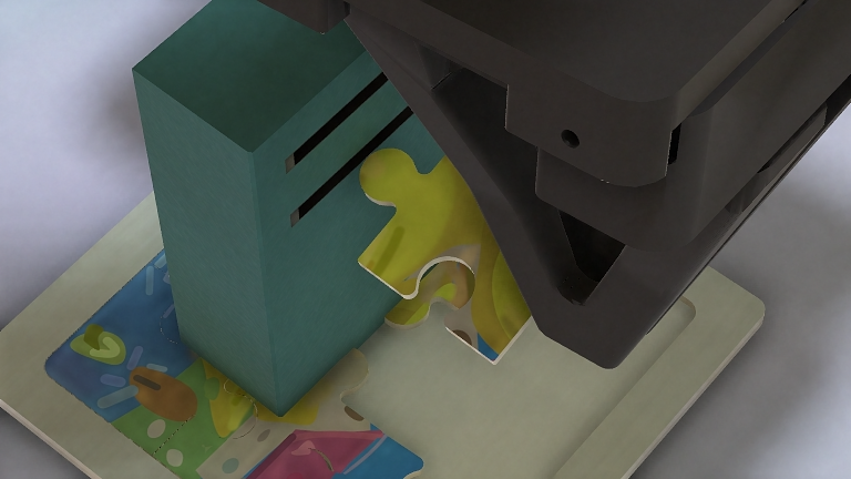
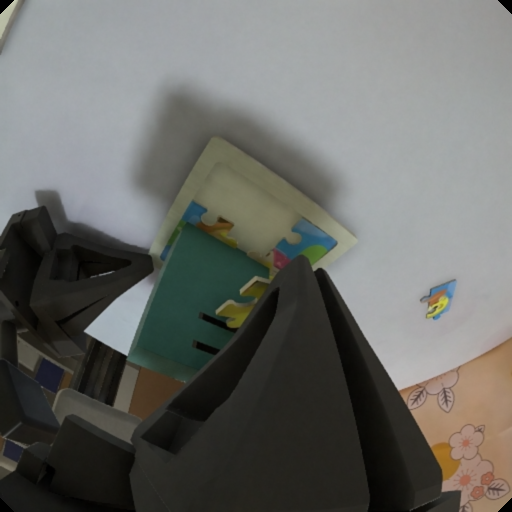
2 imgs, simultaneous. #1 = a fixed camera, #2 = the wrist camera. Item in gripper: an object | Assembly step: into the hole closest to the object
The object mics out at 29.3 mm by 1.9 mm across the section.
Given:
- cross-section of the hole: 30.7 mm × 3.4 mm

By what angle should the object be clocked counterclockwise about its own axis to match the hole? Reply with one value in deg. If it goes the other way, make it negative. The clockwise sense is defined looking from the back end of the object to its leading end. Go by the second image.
-16
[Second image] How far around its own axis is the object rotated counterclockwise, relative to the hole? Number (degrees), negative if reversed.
16
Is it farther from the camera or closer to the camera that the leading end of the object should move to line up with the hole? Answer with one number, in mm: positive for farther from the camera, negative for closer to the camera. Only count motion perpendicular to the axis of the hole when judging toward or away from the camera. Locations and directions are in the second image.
0
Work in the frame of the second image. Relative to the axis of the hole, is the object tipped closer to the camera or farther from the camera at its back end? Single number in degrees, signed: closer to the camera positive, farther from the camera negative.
-1
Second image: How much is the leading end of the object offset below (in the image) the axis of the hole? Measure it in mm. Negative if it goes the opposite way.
-1
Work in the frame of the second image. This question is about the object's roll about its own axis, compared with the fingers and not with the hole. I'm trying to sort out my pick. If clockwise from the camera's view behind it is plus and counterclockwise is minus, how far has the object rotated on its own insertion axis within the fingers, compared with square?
-25°
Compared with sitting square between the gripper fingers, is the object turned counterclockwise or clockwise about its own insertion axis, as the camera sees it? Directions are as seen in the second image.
Counterclockwise
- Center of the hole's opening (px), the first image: x=360, y=156
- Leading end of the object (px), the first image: x=367, y=161
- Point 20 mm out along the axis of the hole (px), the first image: x=452, y=220
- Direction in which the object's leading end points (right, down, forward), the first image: [-0.76, -0.55, 0.36]
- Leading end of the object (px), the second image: x=231, y=325
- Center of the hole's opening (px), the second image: x=230, y=327
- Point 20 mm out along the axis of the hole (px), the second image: x=253, y=311
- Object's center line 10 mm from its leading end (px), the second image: x=242, y=317
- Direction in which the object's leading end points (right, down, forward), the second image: [-0.60, 0.57, 0.56]
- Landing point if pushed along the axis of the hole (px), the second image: x=229, y=326
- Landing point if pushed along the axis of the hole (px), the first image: x=361, y=157
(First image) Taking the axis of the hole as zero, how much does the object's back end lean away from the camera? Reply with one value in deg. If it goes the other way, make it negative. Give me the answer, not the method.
0
